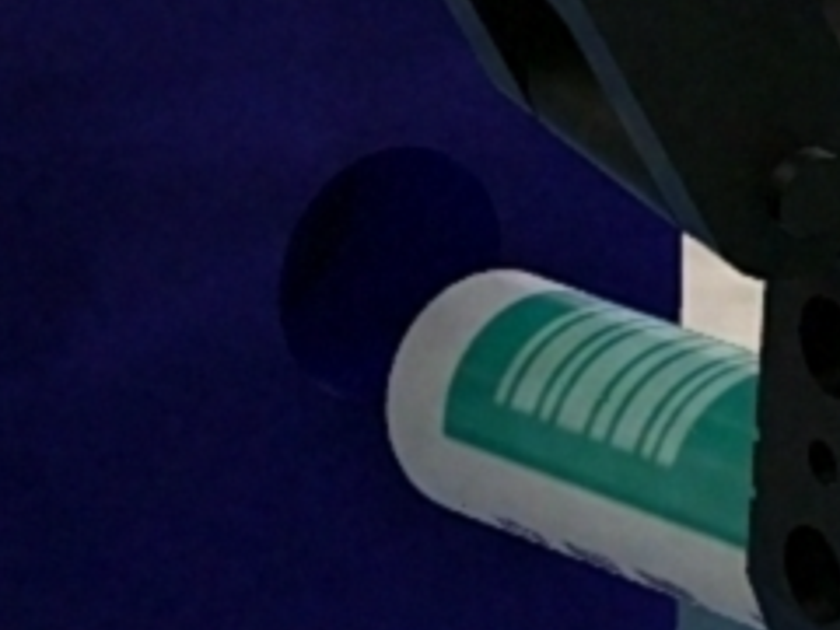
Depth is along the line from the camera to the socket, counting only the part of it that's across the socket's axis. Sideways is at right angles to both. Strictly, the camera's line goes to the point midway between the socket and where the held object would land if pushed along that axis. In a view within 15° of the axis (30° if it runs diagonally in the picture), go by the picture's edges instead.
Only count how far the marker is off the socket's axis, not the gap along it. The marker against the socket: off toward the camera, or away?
away
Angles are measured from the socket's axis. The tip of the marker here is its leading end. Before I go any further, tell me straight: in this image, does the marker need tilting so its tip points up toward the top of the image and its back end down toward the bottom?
Yes
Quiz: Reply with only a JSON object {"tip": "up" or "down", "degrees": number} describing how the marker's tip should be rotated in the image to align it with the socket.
{"tip": "up", "degrees": 4}
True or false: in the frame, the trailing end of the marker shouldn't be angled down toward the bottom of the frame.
False
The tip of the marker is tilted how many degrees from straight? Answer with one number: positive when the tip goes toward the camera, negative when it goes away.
-3°
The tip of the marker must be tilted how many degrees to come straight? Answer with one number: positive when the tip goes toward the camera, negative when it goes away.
+3°
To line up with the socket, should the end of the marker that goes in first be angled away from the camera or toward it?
toward
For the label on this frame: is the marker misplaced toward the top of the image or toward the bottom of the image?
Bottom
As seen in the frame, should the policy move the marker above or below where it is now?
Above
